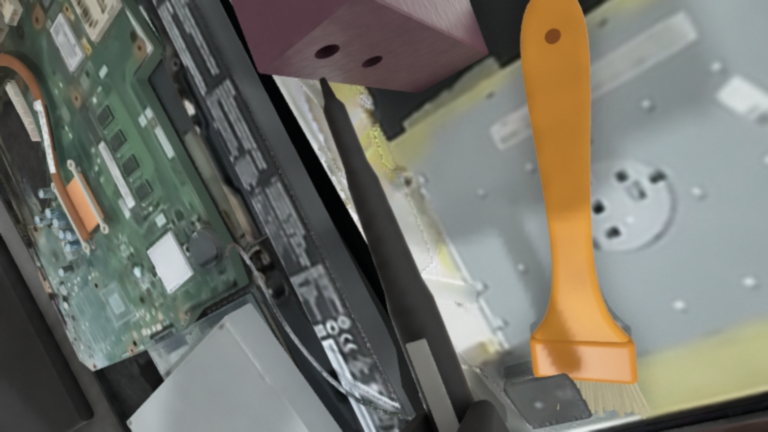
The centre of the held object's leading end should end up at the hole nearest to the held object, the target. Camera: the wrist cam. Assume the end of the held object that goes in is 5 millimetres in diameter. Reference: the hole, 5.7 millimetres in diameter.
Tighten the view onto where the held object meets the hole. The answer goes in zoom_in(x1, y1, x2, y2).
zoom_in(210, 0, 430, 220)
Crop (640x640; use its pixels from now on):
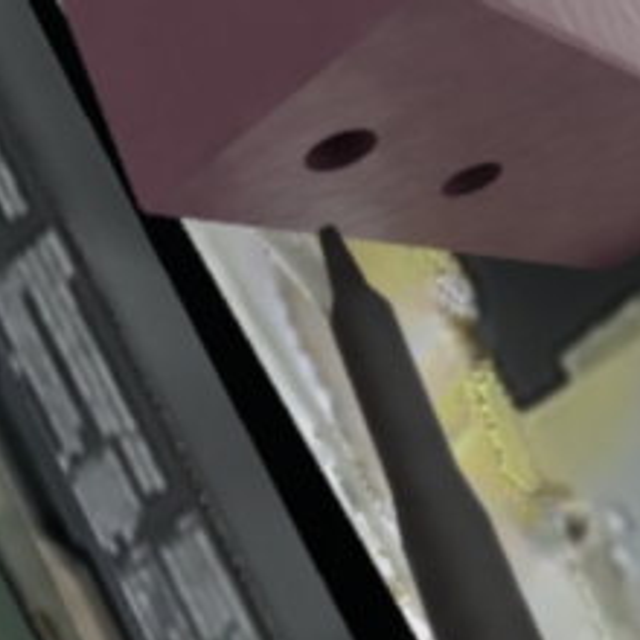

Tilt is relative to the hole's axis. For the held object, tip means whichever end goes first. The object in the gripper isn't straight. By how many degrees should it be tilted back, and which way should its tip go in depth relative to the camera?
8°, tip toward the camera

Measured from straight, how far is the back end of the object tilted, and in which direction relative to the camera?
8°, toward the camera

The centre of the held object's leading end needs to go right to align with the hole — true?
Yes

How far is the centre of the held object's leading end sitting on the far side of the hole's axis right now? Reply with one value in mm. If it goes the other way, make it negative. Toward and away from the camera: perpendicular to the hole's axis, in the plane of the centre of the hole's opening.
0.2
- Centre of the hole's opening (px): (341,150)
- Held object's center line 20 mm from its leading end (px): (425,480)
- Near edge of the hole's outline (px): (335,133)
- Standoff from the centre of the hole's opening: 4.9 mm
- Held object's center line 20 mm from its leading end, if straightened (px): (425,488)
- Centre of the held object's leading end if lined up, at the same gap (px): (365,214)
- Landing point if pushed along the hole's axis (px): (302,166)
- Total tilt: 8°
